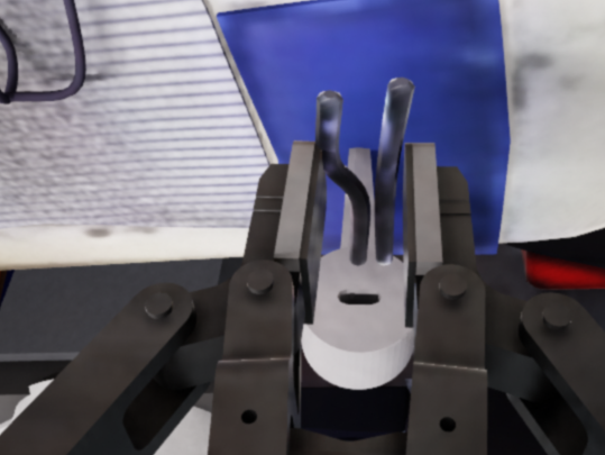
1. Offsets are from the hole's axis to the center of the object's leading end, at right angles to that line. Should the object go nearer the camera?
Yes
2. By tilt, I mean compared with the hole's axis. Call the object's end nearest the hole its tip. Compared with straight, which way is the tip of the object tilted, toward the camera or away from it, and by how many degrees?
Away from the camera, 2.4°
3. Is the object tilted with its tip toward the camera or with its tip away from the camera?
It's tilted 2.4° with its tip away from the camera.
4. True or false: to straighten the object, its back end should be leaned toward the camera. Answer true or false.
false
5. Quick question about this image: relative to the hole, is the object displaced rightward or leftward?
It's displaced rightward.
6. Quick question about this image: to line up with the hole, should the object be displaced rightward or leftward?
It should be displaced leftward.
